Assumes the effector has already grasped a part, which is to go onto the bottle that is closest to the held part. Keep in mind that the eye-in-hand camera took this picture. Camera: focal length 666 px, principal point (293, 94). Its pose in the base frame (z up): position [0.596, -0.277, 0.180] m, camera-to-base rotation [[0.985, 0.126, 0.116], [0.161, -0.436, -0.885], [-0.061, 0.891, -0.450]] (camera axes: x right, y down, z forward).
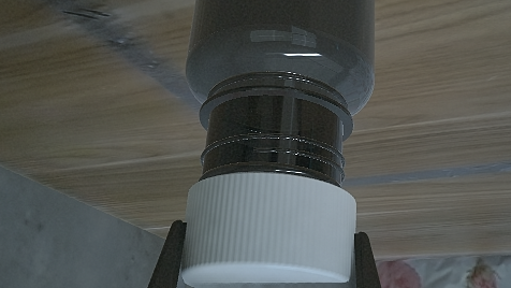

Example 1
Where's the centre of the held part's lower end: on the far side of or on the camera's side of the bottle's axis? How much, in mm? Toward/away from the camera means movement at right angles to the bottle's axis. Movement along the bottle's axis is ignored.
2.1 mm to the camera's side

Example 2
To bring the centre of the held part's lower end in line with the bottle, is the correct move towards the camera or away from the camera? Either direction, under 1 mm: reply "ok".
Away

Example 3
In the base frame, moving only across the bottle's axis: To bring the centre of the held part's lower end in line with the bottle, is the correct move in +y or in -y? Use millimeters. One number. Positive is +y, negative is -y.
-2.1

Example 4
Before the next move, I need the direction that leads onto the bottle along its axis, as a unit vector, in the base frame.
[0.00, 0.00, -1.00]

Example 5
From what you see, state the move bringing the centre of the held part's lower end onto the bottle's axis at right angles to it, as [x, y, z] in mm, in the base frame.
[-0.3, -2.1, 0.0]

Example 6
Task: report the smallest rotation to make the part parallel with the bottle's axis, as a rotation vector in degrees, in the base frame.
[0, -1, 0]

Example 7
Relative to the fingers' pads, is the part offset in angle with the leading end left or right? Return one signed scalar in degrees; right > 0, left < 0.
0
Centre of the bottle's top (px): (270, 195)
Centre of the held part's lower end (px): (272, 200)
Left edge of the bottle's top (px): (196, 190)
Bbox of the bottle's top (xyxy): [197, 169, 343, 217]
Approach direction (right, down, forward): [0.06, -0.89, 0.45]
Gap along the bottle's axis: 1.8 mm
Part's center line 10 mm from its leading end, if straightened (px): (268, 245)
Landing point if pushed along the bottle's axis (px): (272, 193)
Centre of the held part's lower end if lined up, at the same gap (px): (269, 203)
